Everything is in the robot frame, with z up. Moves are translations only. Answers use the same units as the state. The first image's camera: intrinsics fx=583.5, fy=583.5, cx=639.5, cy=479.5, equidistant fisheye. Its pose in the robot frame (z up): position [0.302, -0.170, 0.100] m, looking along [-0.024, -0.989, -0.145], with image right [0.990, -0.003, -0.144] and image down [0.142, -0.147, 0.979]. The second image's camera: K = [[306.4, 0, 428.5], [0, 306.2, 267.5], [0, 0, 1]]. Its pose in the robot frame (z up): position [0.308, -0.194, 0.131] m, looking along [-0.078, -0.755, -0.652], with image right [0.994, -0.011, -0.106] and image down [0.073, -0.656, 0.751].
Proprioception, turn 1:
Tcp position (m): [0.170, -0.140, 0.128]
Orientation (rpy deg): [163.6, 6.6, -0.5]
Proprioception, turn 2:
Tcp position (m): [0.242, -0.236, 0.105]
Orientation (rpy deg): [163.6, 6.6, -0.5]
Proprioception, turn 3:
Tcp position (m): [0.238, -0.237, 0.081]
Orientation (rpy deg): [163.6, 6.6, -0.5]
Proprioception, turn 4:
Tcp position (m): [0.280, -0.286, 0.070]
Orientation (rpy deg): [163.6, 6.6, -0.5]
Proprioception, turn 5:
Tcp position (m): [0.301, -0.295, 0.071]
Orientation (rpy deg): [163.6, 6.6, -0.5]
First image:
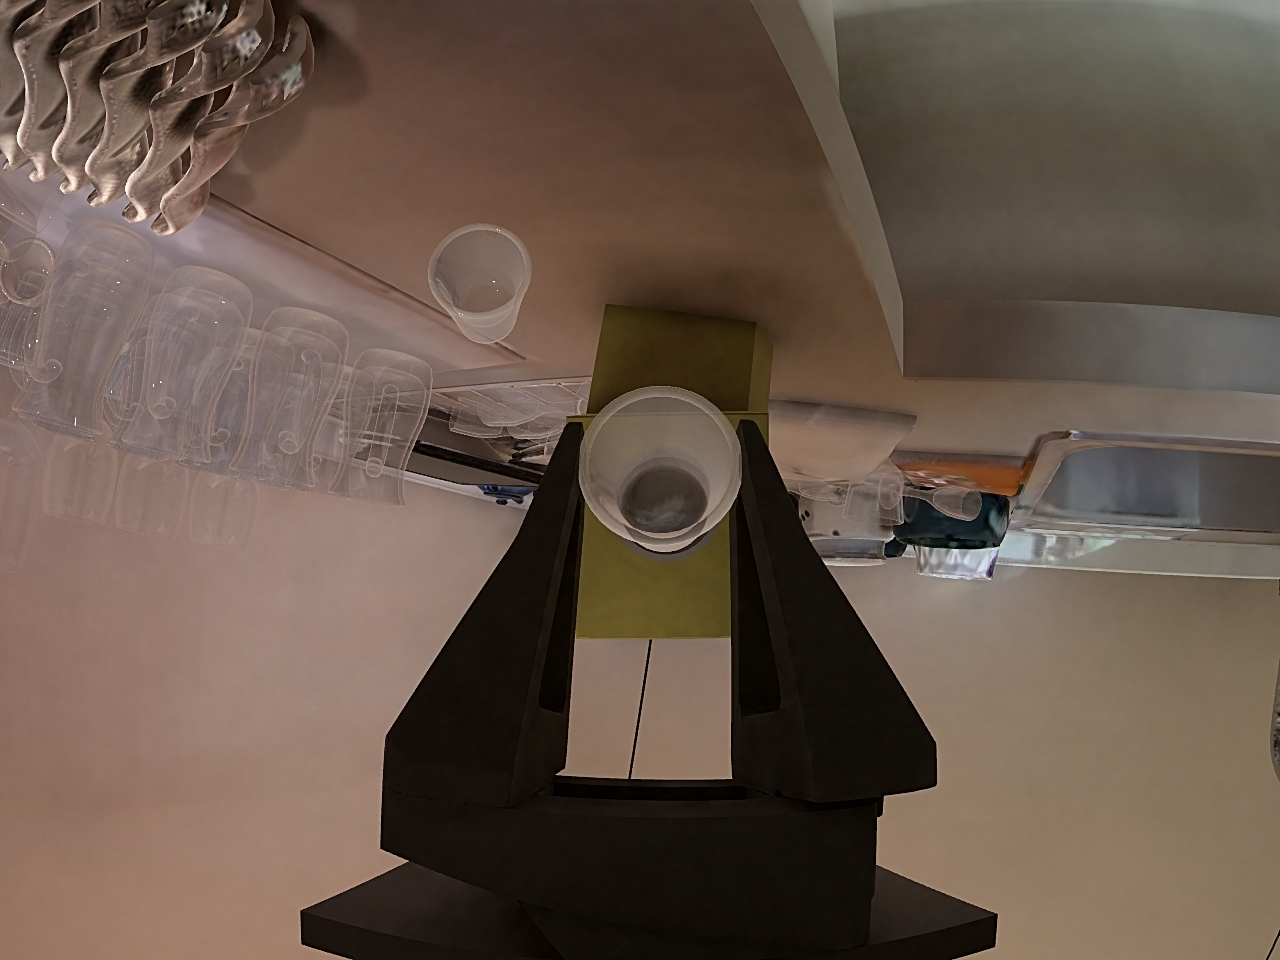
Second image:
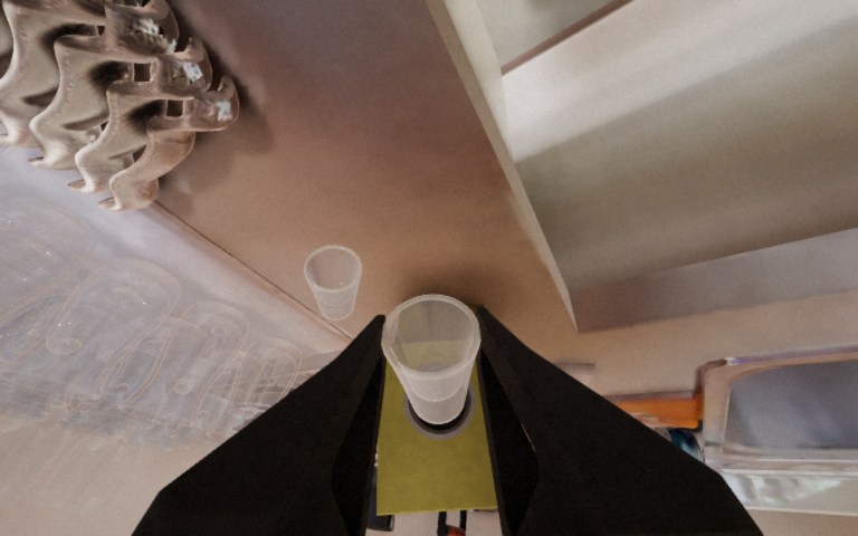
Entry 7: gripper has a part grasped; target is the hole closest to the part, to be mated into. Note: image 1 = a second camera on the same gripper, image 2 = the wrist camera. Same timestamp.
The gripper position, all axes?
[0.301, -0.295, 0.071]
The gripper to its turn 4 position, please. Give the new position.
[0.280, -0.286, 0.070]
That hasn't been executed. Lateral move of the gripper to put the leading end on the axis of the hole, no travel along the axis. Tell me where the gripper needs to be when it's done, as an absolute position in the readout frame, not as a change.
[0.302, -0.295, 0.072]
